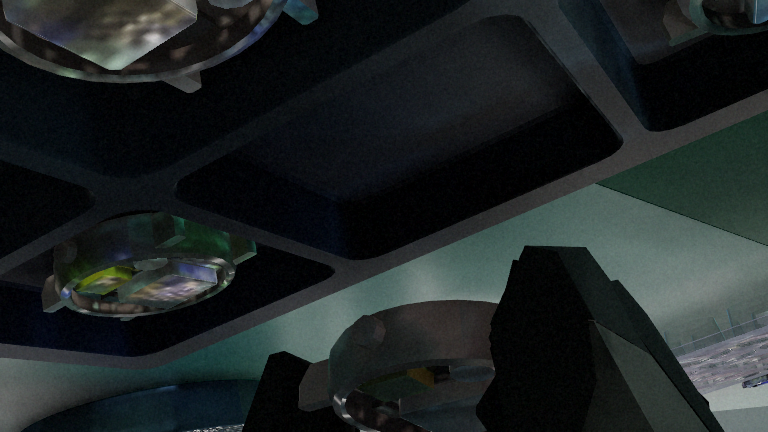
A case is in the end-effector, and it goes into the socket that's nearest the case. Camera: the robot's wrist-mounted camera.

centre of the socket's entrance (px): [417, 167]
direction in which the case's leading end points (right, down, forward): [-0.01, -0.84, 0.55]
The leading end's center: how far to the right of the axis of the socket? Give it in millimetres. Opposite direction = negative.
-3.4
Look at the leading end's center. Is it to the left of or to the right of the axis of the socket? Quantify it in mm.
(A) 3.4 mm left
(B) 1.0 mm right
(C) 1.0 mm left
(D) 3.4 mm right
A
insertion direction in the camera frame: [-0.23, -0.90, 0.38]
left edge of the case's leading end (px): [335, 355]
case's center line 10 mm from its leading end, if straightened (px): [463, 408]
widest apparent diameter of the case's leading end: 228 px
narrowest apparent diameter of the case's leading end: 94 px
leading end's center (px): [446, 346]
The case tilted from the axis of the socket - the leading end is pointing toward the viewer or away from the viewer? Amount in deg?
away, 12°
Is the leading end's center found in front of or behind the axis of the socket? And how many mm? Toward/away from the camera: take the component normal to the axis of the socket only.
in front, 1.6 mm
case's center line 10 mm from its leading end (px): [449, 407]
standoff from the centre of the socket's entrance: 32.2 mm
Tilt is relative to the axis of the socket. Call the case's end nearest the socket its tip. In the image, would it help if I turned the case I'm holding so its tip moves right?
No
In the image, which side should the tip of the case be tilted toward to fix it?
Left
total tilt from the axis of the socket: 17°
